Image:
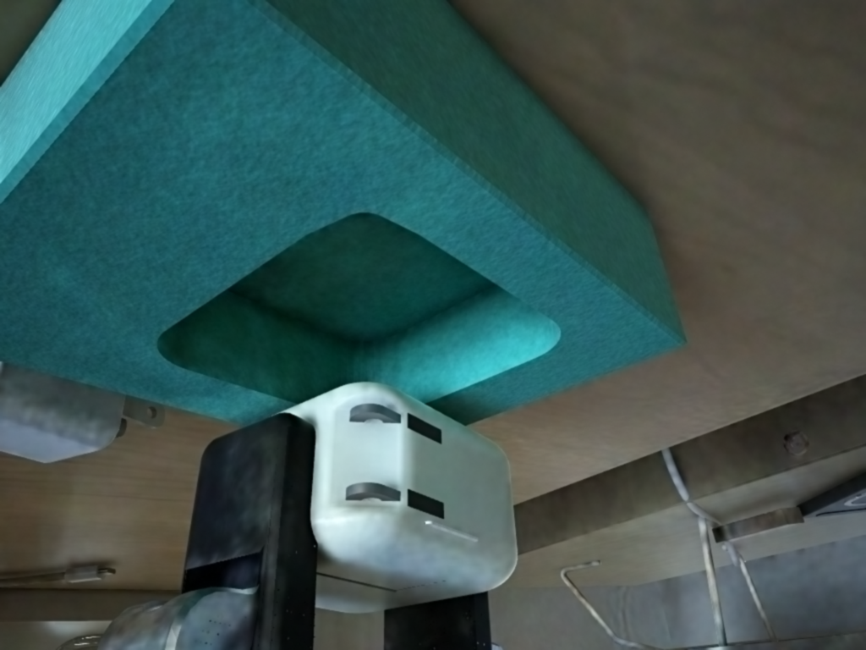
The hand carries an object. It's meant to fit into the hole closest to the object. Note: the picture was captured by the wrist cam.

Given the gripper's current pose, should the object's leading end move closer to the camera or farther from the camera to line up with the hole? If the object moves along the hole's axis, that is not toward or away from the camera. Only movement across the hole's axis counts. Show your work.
Leading end at (364, 437), hole at (366, 345)
Gap along the axis ≈ 2.5 mm
Pushed straight in, it lands at (364, 424)
Its miss has a component of 77.8 px farther from the camera
Scale that way ≈ 2.29 px/mm
Offset = 77.8 / 2.29 = 34.0 mm
So: closer
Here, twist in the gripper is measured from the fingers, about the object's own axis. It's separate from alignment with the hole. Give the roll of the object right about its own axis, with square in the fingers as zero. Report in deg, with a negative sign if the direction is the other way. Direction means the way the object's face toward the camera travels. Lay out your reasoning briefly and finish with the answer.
Across its leading end, its midline runs from (296, 462) to (445, 407)
Square in the fingers, that would run from (291, 460) to (449, 410)
So it's rolled about 3° left
So: -3
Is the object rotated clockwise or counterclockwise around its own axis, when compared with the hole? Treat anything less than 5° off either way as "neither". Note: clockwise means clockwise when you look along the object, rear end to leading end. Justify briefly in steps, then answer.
Across its leading end, its midline runs from (296, 462) to (445, 407)
Matched to the hole, that would run from (299, 463) to (442, 406)
So it's rolled about 3° clockwise
So: neither
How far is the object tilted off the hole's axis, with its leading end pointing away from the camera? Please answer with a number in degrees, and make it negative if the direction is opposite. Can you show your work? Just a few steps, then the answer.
If it were straight, the object would be seen about 70° from end-on
It's seen about 66° from end-on
Its rear end leans 70 - 66 = 4° closer to the camera, so its leading end points farther from the camera
So: 4
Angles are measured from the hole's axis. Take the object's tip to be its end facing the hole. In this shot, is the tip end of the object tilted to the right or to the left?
It's tilted to the right.
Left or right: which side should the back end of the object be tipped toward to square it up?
Right
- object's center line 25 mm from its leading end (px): (360, 568)
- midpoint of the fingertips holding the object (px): (362, 463)
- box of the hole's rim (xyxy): [133, 197, 582, 426]
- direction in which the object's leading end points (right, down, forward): [-0.02, -0.84, 0.55]
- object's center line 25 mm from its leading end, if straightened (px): (368, 569)
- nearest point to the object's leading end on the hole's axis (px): (367, 360)
